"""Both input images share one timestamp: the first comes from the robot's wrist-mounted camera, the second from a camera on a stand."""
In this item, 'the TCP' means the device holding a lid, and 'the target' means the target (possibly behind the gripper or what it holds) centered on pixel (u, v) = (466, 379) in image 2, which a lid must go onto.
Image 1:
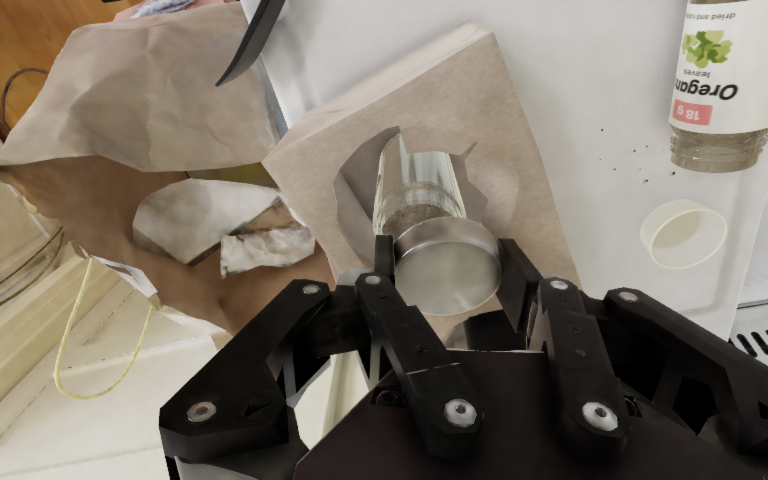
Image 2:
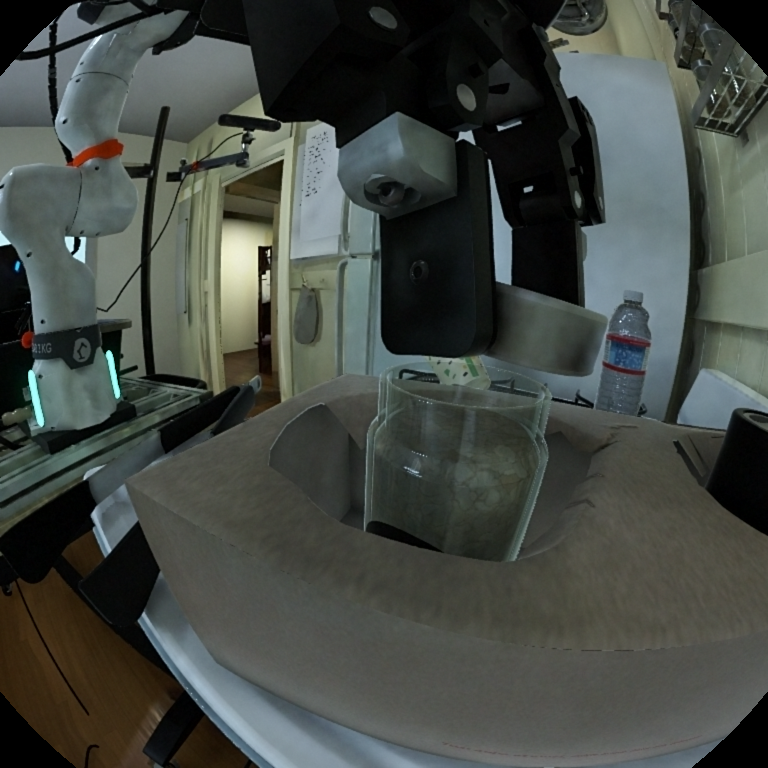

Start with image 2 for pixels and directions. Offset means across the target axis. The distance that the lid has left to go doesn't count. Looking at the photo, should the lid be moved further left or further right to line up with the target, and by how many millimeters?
Further left, 7.2 mm

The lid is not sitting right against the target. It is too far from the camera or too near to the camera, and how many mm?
Too far from the camera, by 6.3 mm.

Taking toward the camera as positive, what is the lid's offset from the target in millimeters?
-6.3 mm

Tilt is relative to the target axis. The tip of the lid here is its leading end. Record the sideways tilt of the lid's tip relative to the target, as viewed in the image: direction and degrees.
Left, 9°

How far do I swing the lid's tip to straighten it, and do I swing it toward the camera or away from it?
3°, toward the camera

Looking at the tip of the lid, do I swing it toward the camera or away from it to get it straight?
Toward
